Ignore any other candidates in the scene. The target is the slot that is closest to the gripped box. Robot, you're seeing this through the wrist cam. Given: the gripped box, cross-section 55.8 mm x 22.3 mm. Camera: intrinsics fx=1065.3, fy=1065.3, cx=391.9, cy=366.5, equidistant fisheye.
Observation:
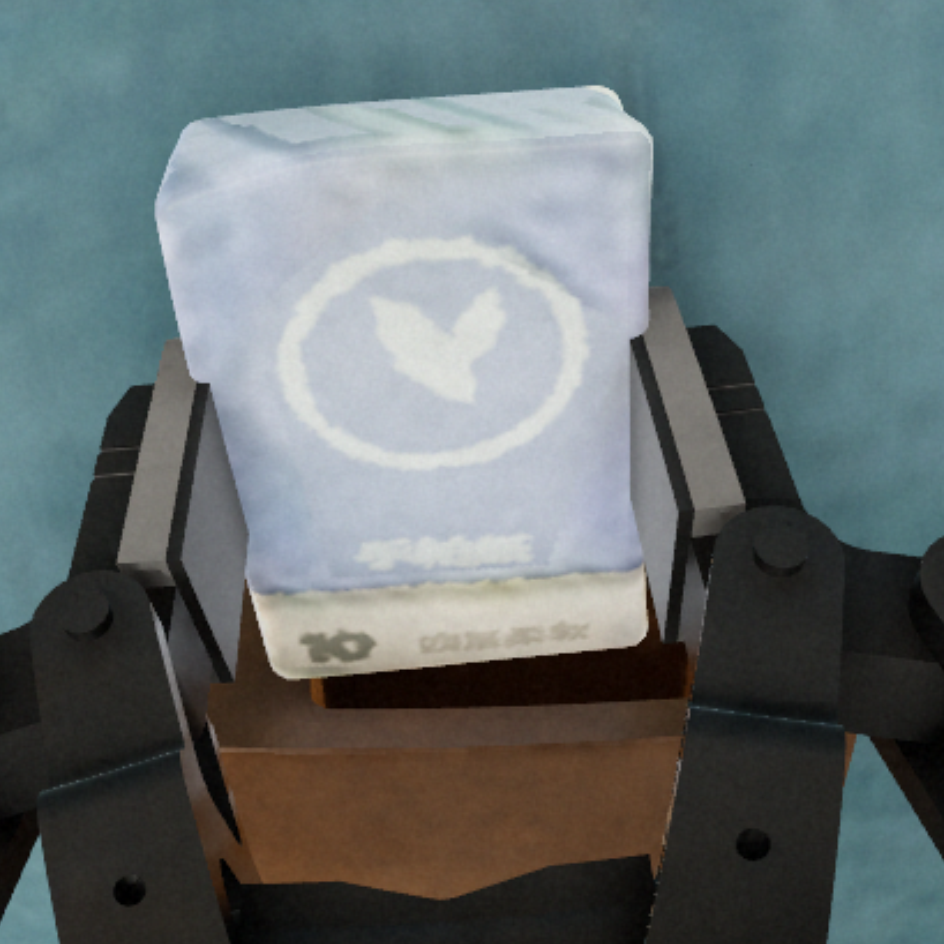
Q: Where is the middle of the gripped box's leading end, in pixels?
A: x=452, y=620
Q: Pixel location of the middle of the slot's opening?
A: x=507, y=648
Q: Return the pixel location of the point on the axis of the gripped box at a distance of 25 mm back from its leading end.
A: x=436, y=486
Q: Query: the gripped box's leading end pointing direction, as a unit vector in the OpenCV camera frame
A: [0.12, 0.85, 0.51]
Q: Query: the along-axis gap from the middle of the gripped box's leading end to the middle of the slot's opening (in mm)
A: 4
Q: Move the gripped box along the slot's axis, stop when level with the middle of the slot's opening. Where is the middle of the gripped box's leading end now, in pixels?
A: x=453, y=641
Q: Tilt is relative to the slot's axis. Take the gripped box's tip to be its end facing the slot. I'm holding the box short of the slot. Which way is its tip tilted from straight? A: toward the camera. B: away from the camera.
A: B
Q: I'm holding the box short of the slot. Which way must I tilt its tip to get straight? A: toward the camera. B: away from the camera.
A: A
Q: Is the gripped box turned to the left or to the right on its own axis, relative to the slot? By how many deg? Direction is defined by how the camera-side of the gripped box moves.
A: 2 deg right
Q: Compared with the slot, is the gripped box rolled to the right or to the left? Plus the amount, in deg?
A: 2 deg right
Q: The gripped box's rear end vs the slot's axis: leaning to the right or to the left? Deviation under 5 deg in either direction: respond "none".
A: none
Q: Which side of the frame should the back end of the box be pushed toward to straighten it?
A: Right
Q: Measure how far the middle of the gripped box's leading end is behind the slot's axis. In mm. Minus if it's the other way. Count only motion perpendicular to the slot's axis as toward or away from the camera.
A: +2
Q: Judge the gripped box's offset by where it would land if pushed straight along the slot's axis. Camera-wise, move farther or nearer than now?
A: Nearer
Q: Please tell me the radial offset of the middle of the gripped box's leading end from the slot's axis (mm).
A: 8
